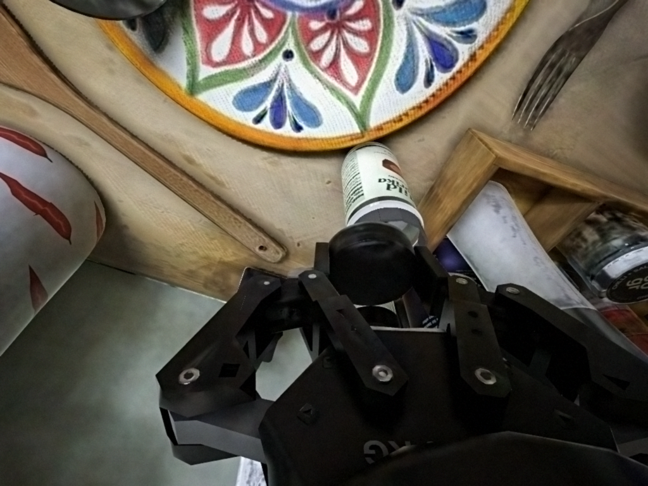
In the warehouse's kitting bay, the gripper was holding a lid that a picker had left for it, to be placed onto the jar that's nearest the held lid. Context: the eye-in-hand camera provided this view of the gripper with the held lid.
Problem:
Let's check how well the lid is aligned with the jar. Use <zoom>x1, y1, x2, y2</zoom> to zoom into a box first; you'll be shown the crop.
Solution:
<zoom>260, 130, 490, 360</zoom>
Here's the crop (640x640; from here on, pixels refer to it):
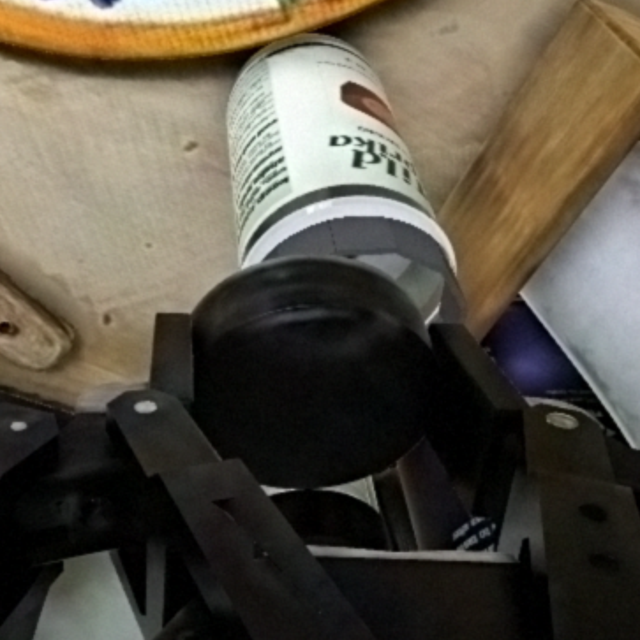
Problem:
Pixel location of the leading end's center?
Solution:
(301, 353)
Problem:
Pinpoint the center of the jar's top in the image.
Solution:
(357, 334)
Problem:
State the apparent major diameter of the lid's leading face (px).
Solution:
248 px
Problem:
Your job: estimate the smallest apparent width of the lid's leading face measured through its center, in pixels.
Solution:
182 px
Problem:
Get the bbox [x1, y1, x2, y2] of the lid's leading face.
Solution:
[179, 253, 426, 437]
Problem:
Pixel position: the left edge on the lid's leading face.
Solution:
(183, 376)
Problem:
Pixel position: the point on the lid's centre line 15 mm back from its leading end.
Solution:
(309, 404)
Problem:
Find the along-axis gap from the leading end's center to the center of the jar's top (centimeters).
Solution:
0.25 cm
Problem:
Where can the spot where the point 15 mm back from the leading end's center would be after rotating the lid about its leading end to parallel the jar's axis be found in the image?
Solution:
(310, 406)
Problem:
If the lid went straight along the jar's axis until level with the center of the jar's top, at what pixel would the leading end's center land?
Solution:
(300, 345)
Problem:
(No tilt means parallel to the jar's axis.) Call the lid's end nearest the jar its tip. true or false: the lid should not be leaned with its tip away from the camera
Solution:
true
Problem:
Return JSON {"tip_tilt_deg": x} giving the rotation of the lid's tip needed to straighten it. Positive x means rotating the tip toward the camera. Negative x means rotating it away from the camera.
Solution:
{"tip_tilt_deg": 2}
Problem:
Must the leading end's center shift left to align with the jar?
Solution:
no
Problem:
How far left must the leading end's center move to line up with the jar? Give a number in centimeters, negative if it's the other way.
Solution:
-1.21
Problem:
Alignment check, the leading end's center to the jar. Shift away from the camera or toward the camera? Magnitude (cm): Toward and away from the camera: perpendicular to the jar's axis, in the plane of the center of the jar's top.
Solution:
toward, 0.02 cm
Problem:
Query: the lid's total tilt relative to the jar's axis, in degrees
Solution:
2°
